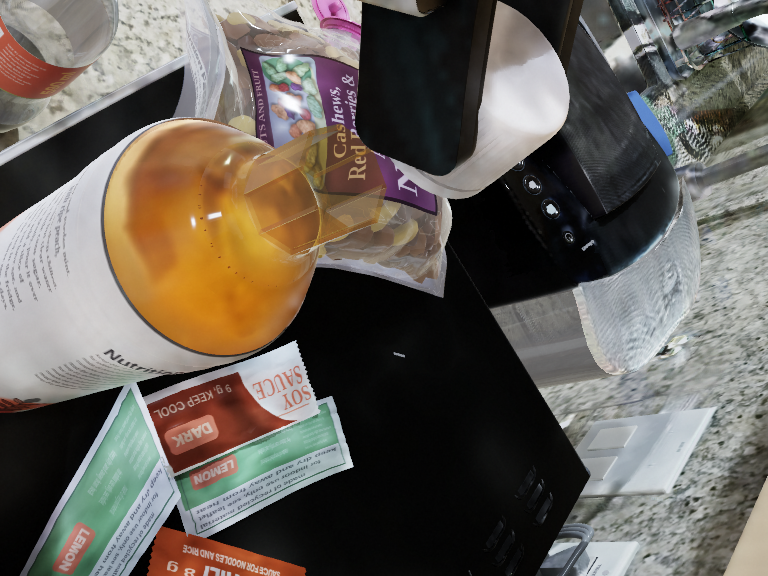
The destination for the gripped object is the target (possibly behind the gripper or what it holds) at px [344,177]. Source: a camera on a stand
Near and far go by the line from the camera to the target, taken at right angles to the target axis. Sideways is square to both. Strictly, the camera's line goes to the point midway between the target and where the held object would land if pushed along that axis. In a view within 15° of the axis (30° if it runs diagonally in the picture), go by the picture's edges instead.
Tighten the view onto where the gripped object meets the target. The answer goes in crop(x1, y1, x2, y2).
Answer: crop(190, 0, 530, 340)
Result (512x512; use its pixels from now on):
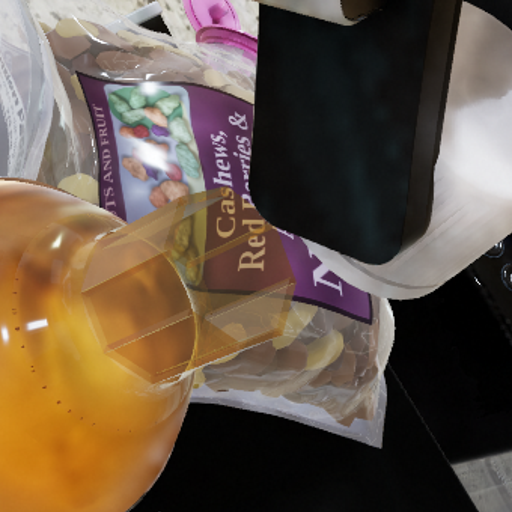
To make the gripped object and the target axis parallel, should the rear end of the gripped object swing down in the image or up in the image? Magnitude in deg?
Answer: Down, 12°
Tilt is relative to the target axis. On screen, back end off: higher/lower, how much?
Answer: Higher, 12°
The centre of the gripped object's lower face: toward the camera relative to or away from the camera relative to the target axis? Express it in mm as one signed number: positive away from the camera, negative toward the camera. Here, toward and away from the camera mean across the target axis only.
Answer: -0.5
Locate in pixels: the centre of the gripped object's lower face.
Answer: x=369, y=197
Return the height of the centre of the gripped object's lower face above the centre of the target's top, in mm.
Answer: 28.8 mm
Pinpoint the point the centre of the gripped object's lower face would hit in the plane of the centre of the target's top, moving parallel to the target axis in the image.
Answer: x=228, y=263
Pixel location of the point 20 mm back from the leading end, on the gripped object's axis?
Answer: x=464, y=113
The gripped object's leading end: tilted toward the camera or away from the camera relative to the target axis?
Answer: Away
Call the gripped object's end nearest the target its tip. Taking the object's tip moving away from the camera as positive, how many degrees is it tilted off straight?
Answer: 3°
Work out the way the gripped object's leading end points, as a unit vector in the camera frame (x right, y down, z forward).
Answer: [-0.54, 0.38, 0.75]
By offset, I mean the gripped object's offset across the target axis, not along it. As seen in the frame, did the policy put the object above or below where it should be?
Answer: Above
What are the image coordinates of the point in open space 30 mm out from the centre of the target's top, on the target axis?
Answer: x=380, y=198
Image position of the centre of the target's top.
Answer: x=233, y=267
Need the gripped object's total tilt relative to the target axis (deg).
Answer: 13°
